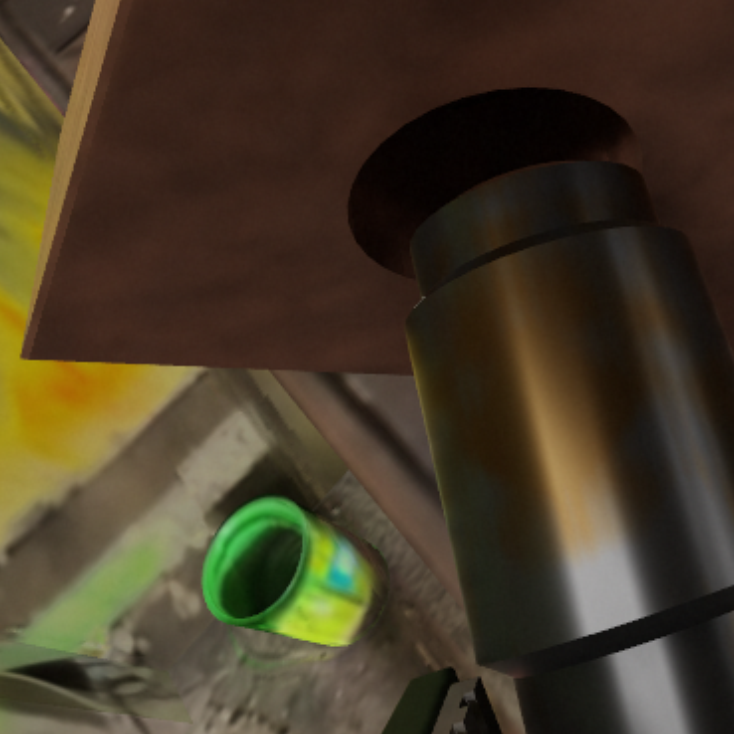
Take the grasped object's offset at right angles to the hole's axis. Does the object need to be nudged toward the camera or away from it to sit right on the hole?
Away from it
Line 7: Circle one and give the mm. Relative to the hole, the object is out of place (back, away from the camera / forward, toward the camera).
Forward, toward the camera, 1.7 mm
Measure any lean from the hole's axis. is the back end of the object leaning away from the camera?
yes
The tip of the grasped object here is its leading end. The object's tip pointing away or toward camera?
toward
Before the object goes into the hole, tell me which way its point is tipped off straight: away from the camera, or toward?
Toward
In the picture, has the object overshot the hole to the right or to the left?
It has overshot to the right.
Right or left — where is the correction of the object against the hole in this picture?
Left
